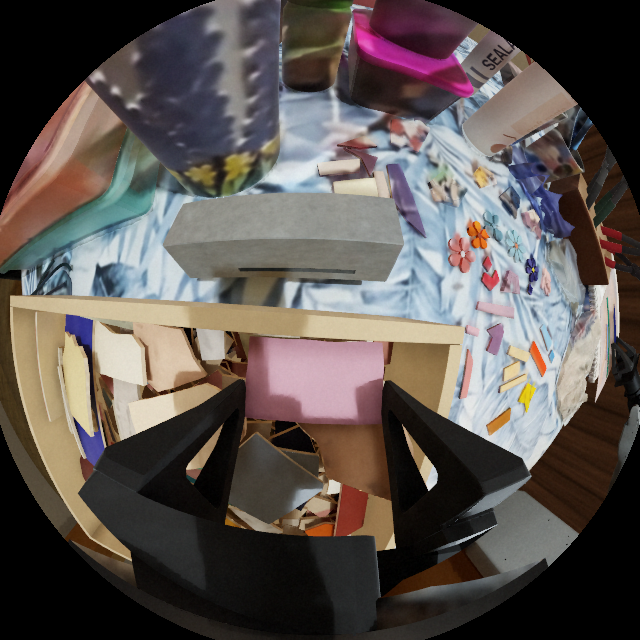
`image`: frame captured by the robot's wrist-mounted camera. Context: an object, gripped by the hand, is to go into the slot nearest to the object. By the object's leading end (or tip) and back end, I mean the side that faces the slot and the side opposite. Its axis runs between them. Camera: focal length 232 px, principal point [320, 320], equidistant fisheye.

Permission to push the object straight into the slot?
Not yet. Tilt the object's back end 9° toward the camera, pivoting on its leading end. Move the object 14.1 mm left and 2.6 mm away from the camera. Then guide it straight in.

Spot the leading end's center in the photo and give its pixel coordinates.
[315, 339]

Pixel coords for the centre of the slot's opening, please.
[295, 269]

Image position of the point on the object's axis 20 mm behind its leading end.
[314, 379]

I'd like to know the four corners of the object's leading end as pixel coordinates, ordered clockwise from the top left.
[249, 336], [382, 341], [380, 342], [251, 337]

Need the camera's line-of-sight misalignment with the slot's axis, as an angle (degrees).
57

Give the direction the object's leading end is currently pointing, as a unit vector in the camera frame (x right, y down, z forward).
[0.04, -0.98, 0.20]

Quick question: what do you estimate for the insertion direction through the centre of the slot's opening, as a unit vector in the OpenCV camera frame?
[0.04, -0.93, 0.36]
